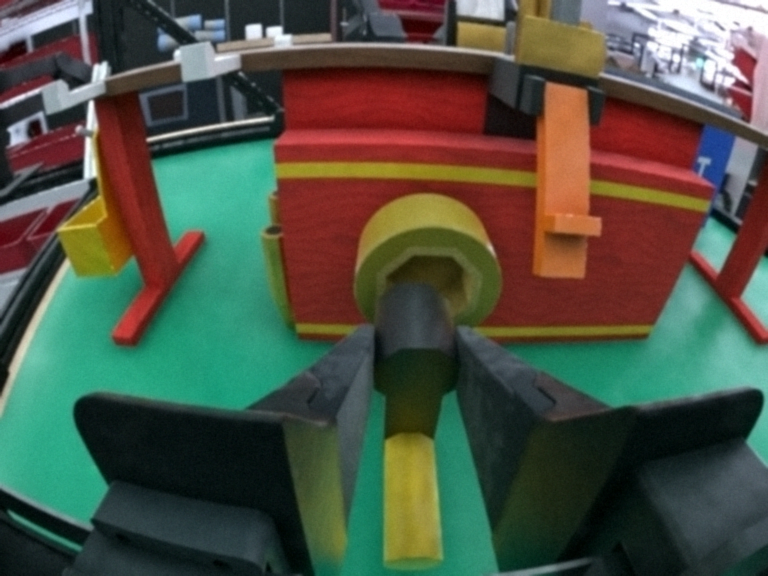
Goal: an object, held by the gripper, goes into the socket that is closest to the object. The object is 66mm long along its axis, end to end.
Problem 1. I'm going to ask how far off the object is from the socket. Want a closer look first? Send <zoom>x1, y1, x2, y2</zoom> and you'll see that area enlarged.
<zoom>180, 176, 580, 576</zoom>
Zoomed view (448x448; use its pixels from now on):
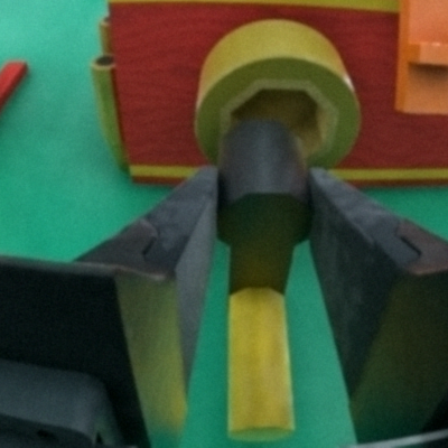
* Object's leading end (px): [259, 152]
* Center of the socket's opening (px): [278, 130]
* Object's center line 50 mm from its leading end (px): [271, 315]
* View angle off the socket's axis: 38 deg
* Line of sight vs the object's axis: 39 deg
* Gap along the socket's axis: 7 mm
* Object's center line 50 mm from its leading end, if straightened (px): [268, 319]
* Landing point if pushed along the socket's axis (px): [257, 136]
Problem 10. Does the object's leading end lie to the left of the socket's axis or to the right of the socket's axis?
Left
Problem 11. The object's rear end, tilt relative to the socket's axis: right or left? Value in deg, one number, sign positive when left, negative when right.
-1
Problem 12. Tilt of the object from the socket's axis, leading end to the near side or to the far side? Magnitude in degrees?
Far side, 1 deg
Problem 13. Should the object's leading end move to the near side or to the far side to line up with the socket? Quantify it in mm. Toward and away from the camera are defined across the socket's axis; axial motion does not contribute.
Near side, 1 mm
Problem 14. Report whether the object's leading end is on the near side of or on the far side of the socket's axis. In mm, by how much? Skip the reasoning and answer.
Far side, 1 mm
